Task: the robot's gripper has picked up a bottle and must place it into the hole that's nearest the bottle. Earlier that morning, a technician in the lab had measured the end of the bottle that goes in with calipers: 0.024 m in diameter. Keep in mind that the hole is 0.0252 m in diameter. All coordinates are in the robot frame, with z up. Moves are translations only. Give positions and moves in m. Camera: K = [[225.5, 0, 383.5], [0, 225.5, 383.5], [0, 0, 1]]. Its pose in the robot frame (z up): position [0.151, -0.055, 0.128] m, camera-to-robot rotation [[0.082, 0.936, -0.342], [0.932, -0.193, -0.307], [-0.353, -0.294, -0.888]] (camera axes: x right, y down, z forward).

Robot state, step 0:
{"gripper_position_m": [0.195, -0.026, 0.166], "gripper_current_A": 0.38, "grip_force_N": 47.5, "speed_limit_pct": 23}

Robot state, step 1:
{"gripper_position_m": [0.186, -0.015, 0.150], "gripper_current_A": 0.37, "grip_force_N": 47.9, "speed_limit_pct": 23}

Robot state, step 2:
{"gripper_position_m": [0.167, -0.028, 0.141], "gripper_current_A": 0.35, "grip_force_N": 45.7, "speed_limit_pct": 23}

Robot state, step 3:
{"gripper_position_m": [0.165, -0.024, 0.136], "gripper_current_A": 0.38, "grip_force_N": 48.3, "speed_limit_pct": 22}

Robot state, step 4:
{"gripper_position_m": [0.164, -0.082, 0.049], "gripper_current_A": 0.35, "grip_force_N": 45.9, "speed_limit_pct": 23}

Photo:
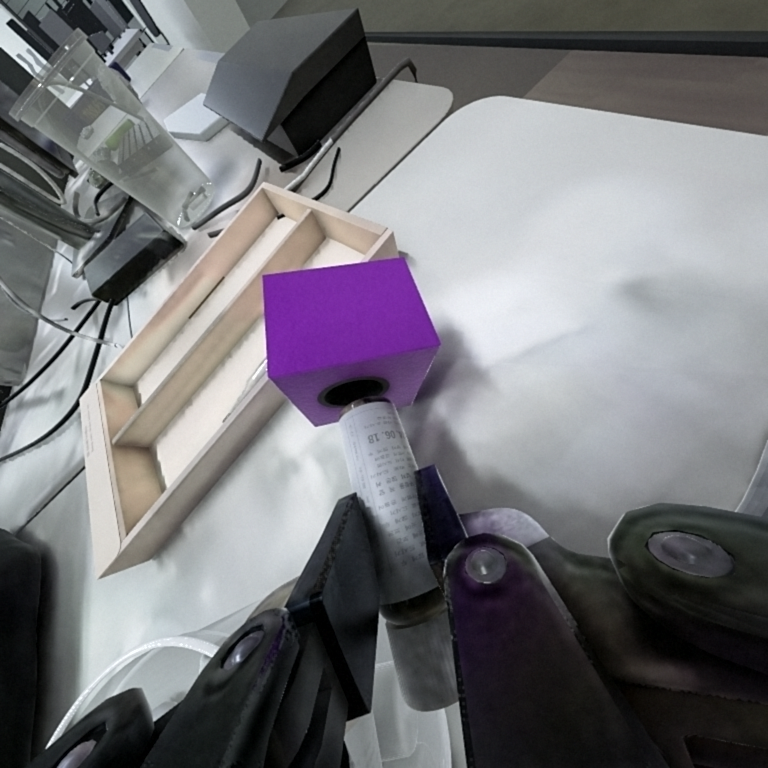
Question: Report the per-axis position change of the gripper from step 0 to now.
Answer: [-0.031, -0.056, -0.117]
